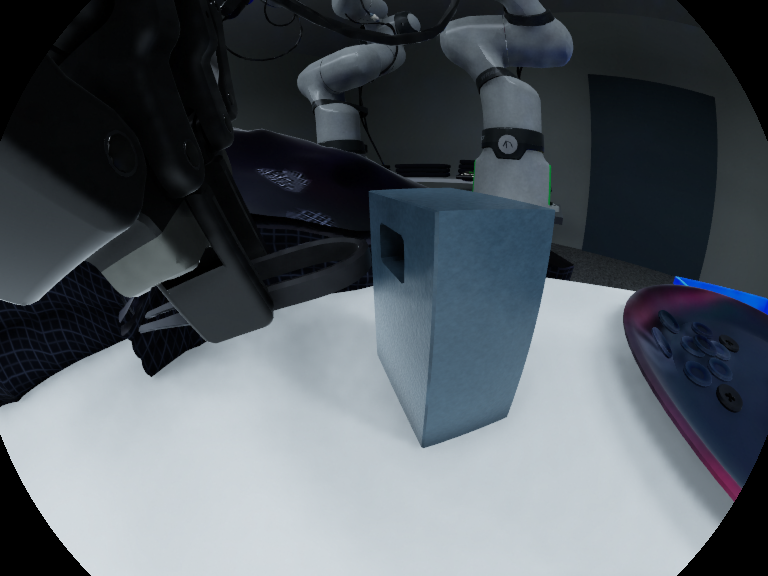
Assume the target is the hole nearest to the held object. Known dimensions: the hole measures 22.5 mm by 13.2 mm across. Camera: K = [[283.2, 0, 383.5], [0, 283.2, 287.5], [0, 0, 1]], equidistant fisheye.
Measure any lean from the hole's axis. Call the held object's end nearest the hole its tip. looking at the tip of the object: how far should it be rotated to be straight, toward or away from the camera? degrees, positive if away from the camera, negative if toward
+4.4°

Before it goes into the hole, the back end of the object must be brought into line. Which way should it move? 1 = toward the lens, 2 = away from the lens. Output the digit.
1

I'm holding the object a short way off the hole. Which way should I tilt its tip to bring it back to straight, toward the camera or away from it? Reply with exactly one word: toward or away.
away

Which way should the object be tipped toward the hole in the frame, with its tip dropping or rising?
dropping

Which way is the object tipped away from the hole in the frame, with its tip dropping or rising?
rising
